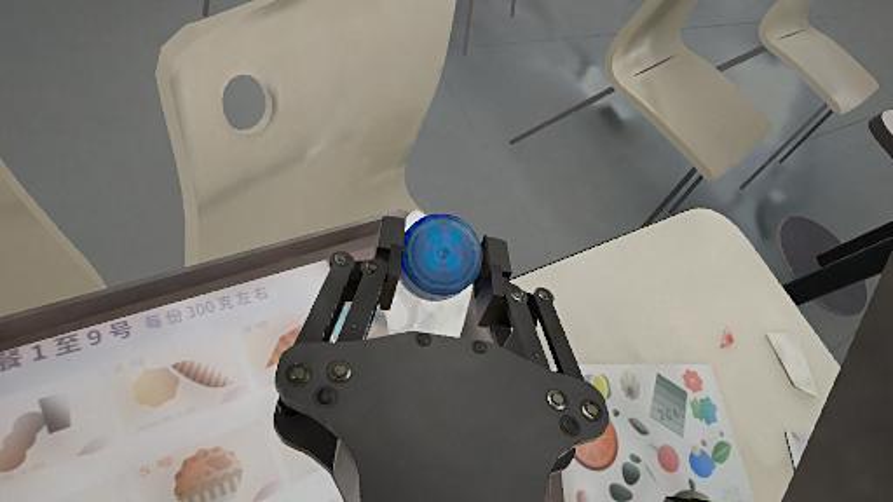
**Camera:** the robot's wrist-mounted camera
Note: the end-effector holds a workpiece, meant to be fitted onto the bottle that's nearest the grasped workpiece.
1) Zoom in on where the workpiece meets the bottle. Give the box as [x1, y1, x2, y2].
[310, 200, 490, 380]
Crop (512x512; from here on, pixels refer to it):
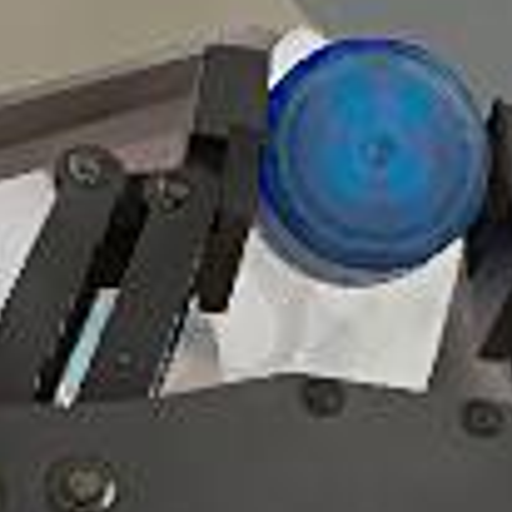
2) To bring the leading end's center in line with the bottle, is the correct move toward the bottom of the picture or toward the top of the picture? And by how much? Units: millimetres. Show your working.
Leading end at (350, 175), bottle at (232, 295)
Gap along the axis ≈ 30.3 mm
Pushed straight on, it lands at (287, 259)
Its miss has a component of 43.8 px toward the top of the picture
Scale that way ≈ 6.0 px/mm
Offset = 43.8 / 6.0 = 7.3 mm
Answer: Down, 7.3 mm
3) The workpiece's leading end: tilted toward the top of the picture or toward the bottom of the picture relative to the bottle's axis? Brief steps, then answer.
Leading end at (350, 175)
10 mm back along its center line: (366, 160)
If it were straight, that would be at (374, 143)
The difference has a component of 17.4 px toward the bottom of the picture
At about 6.67 px/mm, that's 17.4 / 6.67 = 2.6 mm
Its upper end leans asin(2.6 / 10) = 15° that way, so its leading end points toward the top of the picture
Answer: Up
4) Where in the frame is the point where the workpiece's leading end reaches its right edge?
(458, 191)
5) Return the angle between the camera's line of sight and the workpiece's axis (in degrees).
17°
